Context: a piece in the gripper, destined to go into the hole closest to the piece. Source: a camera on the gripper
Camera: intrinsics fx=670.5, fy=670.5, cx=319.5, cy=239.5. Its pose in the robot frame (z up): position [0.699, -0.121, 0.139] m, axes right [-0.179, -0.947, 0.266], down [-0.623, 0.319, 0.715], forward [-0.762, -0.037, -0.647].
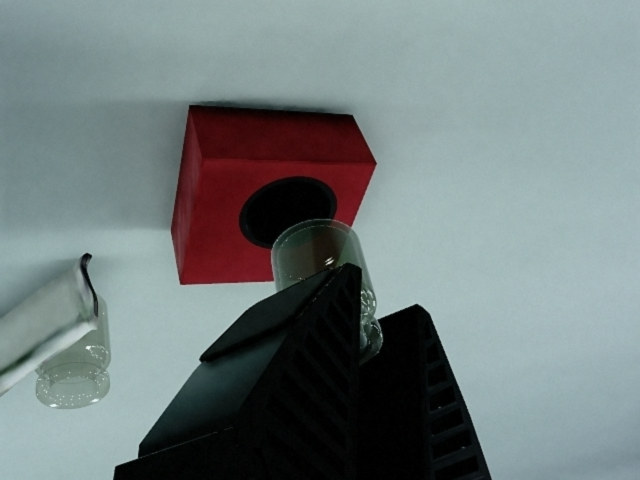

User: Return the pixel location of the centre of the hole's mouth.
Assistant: (288, 214)
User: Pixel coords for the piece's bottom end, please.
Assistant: (315, 250)
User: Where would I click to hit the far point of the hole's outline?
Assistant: (298, 241)
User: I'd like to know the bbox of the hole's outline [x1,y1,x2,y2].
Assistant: [245, 181, 330, 245]
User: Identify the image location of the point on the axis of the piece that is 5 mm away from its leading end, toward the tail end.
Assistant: (318, 265)
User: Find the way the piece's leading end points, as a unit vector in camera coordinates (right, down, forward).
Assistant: [-0.16, -0.70, 0.69]
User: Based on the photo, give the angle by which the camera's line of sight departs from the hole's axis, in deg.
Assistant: 47
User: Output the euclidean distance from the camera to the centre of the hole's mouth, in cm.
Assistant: 17.2 cm
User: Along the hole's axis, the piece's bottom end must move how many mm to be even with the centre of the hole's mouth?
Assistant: 16 mm
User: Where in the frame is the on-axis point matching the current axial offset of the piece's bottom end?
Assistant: (304, 261)
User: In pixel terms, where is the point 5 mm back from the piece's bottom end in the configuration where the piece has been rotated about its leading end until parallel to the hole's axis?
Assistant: (321, 266)
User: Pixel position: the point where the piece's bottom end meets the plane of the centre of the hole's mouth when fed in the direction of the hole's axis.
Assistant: (298, 203)
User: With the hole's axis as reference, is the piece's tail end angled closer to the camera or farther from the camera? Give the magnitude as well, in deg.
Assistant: 4° closer
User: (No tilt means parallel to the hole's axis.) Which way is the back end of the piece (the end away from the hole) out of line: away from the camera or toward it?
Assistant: Toward it
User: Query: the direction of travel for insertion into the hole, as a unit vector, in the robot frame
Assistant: [0.00, 0.00, -1.00]
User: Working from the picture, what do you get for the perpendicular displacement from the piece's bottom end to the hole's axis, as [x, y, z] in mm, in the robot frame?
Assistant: [-2.6, 3.2, 0.0]
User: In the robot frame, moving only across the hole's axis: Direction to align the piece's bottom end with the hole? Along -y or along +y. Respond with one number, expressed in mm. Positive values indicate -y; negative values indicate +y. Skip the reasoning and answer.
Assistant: -3
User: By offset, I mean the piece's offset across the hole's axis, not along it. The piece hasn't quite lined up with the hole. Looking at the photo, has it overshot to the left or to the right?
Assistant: It has overshot to the right.
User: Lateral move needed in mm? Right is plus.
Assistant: -3 mm
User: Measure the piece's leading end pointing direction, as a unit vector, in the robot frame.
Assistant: [-0.06, -0.10, -0.99]
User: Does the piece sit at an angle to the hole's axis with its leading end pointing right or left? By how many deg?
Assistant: 6° right
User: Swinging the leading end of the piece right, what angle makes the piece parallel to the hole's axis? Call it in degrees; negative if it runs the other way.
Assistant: -6
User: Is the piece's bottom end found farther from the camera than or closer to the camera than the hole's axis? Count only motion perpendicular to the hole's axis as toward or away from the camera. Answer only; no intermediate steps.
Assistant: Closer
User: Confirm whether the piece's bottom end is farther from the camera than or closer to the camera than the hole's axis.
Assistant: Closer
